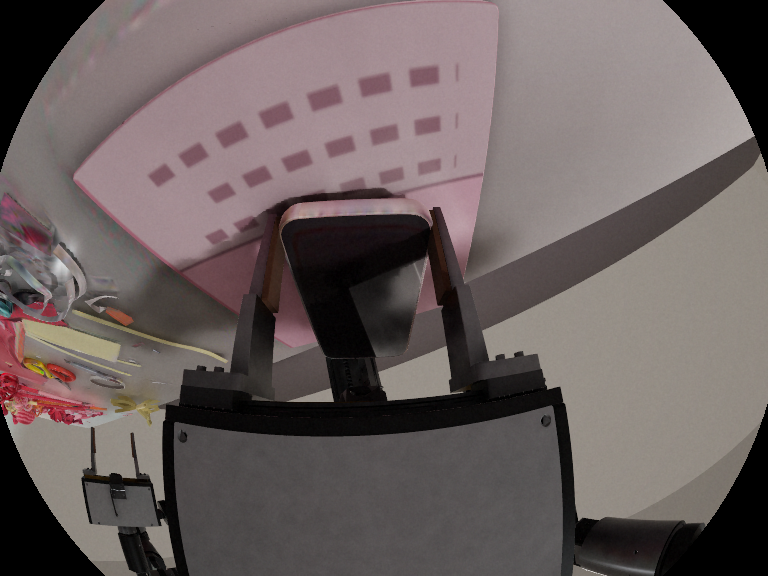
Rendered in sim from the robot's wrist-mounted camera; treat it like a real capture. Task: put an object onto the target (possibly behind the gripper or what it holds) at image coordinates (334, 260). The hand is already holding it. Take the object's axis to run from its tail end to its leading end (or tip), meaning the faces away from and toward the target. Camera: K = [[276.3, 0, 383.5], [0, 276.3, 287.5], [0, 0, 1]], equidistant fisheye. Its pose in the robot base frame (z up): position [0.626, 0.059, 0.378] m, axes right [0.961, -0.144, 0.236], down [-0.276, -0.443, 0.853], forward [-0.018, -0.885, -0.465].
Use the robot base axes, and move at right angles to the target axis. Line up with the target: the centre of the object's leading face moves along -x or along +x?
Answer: -x
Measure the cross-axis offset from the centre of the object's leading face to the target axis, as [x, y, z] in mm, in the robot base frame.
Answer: [-10.7, 14.5, 0.0]
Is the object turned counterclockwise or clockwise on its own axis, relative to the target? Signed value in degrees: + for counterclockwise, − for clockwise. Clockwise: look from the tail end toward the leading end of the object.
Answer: -11
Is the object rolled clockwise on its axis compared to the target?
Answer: Yes
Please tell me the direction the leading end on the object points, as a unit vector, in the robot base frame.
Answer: [0.14, -0.17, -0.98]
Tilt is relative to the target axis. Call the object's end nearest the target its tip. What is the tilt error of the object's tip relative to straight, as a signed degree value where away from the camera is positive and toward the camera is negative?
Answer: +8°
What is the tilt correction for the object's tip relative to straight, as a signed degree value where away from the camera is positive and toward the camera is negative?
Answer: -8°
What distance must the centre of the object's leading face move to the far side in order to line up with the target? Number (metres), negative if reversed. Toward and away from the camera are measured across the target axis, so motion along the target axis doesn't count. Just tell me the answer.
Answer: -0.0126
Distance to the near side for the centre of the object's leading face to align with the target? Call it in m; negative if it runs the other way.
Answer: 0.0126
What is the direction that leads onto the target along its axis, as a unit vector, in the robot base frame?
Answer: [0.00, 0.00, -1.00]
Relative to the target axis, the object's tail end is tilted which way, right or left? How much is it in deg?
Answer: Left, 10°
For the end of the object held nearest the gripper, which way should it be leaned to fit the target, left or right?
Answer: right
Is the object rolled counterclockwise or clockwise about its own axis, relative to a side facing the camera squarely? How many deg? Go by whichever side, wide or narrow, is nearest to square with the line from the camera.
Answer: Counterclockwise, 2°
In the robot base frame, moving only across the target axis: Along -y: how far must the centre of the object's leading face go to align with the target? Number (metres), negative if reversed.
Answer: -0.0145
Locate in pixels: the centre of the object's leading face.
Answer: (360, 296)
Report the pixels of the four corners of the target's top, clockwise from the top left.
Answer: (69, 178), (500, 2), (458, 301), (290, 348)
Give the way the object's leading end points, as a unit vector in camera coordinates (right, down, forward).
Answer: [-0.07, -0.80, 0.60]
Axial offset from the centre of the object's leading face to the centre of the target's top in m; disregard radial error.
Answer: 0.0248 m
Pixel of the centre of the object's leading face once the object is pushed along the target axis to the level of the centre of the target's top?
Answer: (354, 267)
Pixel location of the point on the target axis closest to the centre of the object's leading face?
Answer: (340, 291)
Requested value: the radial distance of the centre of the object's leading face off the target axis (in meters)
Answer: 0.0180 m
